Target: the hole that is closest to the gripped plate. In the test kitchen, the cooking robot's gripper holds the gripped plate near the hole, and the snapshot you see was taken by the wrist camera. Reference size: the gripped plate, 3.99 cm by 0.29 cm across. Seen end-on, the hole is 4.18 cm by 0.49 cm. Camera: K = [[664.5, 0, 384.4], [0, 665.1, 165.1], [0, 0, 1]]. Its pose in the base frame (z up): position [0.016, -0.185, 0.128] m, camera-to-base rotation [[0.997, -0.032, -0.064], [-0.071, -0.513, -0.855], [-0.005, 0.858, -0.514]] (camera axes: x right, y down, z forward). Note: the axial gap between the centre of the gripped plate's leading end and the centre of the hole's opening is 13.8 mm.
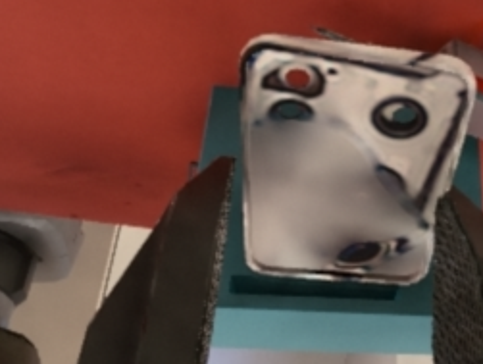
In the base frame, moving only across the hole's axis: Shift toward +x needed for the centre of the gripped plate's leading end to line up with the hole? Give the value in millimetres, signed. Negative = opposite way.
-4.4

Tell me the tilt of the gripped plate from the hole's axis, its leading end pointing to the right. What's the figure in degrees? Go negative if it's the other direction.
-1

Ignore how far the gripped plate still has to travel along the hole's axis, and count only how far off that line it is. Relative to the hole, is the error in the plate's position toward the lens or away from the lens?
Toward the lens

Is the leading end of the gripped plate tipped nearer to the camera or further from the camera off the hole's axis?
Nearer

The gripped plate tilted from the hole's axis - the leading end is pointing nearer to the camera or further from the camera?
Nearer

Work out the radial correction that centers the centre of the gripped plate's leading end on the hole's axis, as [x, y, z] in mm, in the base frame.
[-4.4, 0.8, -2.1]

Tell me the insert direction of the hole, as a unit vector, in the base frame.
[-0.17, -0.99, 0.00]

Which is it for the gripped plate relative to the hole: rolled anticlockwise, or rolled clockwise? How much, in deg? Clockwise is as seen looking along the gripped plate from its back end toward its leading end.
1° clockwise

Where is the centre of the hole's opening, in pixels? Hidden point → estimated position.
(316, 287)

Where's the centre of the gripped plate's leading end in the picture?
(336, 275)

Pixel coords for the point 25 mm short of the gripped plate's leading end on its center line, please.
(345, 203)

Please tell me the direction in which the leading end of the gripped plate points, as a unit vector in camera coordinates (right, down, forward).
[-0.13, 0.69, 0.71]

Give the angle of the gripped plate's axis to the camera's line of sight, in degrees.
35

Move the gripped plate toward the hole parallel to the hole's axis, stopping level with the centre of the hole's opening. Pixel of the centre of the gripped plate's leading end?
(333, 296)
